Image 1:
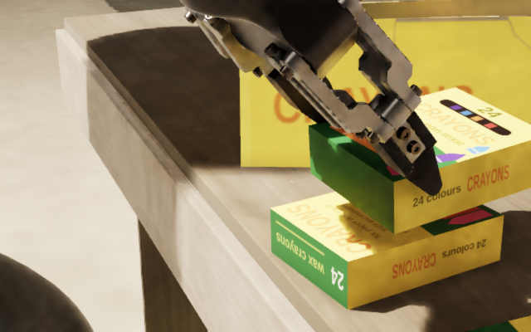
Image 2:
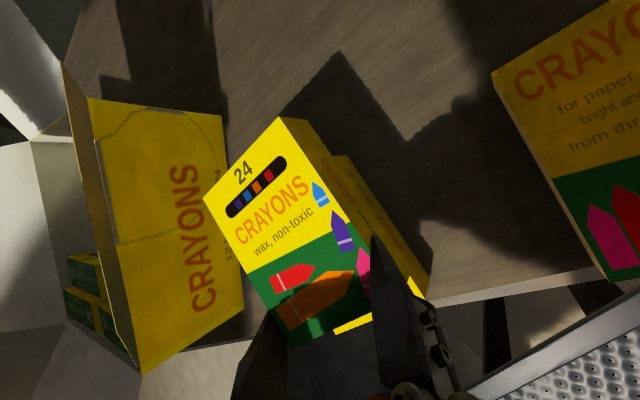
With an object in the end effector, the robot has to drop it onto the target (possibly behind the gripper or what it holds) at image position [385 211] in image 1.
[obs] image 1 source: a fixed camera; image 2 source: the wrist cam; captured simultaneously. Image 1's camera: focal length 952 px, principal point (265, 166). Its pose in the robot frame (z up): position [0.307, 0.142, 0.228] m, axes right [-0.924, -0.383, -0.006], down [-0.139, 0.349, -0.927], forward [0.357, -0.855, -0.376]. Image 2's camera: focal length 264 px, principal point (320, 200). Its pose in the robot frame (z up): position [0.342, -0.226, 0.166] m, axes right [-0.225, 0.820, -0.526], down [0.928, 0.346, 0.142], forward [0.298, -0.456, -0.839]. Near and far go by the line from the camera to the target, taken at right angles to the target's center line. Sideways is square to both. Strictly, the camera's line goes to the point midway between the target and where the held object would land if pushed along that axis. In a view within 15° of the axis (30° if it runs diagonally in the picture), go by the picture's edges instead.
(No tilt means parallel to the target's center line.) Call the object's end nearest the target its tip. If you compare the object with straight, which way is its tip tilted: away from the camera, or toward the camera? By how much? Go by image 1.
Away from the camera, 5 degrees

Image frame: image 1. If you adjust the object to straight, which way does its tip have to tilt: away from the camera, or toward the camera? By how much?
Toward the camera, 5 degrees

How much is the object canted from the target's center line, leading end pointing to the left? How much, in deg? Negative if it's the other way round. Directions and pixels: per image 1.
1

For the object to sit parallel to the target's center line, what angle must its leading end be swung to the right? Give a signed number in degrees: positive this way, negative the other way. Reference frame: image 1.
1

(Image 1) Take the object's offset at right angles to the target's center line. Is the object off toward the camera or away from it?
away

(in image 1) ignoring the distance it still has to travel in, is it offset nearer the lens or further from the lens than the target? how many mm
further from the lens, 6.2 mm
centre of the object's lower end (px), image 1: (427, 178)
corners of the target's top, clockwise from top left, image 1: (269, 207), (417, 170), (504, 215), (347, 262)
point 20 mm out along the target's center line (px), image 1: (387, 175)
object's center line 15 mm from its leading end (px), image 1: (429, 151)
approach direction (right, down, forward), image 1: [0.01, 0.93, 0.38]
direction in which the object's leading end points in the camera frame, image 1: [0.00, 0.89, 0.46]
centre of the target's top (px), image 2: (333, 250)
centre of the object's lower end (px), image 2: (311, 224)
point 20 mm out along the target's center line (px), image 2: (316, 260)
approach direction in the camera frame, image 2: [0.53, -0.14, 0.84]
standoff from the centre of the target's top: 17.0 mm
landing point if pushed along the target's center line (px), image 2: (325, 218)
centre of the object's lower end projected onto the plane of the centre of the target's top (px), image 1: (425, 208)
